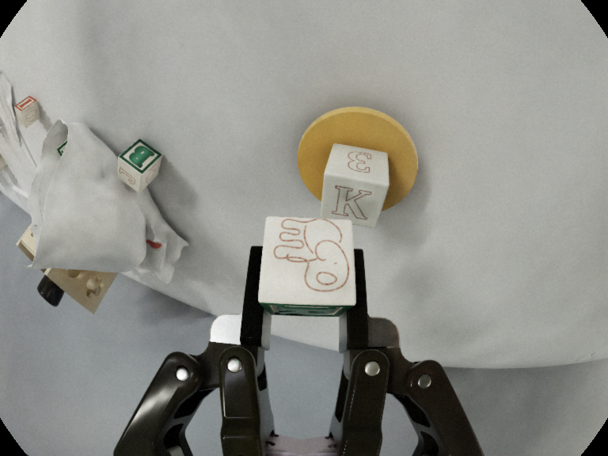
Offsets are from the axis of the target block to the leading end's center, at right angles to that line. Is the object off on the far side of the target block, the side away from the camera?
No

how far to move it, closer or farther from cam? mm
farther, 4 mm

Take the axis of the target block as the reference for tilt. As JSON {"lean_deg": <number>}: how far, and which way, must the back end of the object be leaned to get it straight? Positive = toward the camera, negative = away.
{"lean_deg": 14}

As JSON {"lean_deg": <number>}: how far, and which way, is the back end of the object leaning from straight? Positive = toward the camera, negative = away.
{"lean_deg": -14}

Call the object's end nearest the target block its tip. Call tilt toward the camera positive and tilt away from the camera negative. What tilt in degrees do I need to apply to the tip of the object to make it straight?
-14°

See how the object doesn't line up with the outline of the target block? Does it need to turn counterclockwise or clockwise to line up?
counterclockwise

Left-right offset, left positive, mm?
16 mm

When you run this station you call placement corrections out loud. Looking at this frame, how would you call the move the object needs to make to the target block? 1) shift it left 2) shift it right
2

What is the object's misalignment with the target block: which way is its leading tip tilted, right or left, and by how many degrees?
Left, 13 degrees

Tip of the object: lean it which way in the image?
Right

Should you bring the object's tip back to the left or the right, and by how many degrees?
The right, 13°
